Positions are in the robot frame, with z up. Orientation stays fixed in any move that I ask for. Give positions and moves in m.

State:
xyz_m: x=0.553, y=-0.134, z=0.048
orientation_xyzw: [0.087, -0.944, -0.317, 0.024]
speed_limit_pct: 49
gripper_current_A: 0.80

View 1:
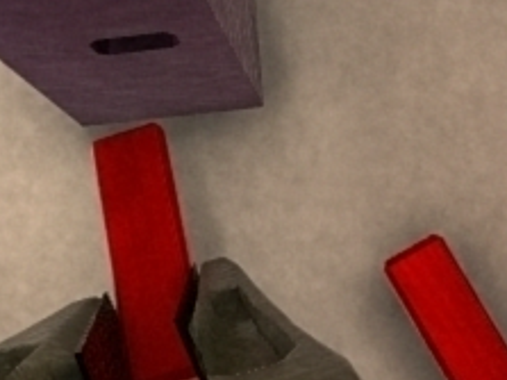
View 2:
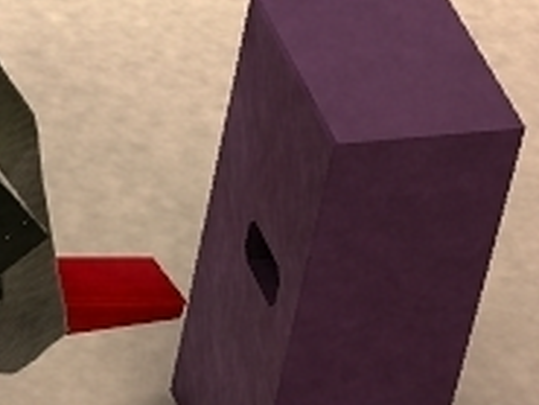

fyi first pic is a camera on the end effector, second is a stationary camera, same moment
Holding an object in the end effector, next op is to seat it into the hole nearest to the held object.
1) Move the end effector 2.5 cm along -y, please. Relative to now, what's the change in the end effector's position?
x=0.000, y=-0.025, z=0.000
